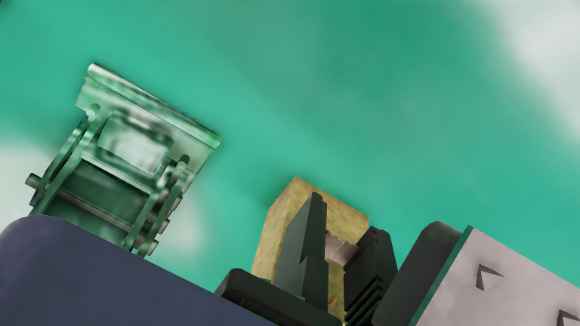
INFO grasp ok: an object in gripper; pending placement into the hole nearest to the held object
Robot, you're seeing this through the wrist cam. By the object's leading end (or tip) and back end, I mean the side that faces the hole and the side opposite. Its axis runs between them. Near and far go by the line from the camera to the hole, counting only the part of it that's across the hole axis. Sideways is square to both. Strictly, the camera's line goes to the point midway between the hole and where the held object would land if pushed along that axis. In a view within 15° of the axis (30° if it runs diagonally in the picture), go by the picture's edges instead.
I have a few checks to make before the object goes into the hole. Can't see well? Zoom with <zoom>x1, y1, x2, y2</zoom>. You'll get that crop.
<zoom>220, 196, 350, 326</zoom>
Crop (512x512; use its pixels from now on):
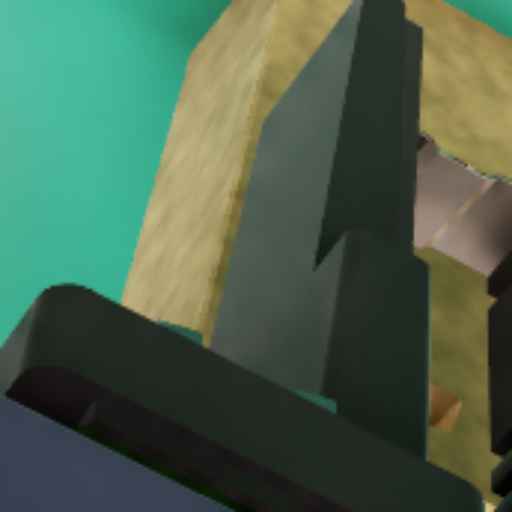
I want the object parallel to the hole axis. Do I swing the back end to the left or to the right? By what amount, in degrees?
0 deg
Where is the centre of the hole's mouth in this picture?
(363, 375)
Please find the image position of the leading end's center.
(405, 226)
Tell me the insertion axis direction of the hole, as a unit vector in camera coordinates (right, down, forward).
[-0.50, 0.64, 0.59]
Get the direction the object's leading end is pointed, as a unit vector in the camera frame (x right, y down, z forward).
[-0.49, 0.64, 0.59]
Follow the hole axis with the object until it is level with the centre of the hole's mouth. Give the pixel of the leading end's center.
(296, 338)
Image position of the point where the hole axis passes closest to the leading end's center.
(475, 266)
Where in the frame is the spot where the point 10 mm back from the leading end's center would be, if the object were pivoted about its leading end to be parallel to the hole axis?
(472, 157)
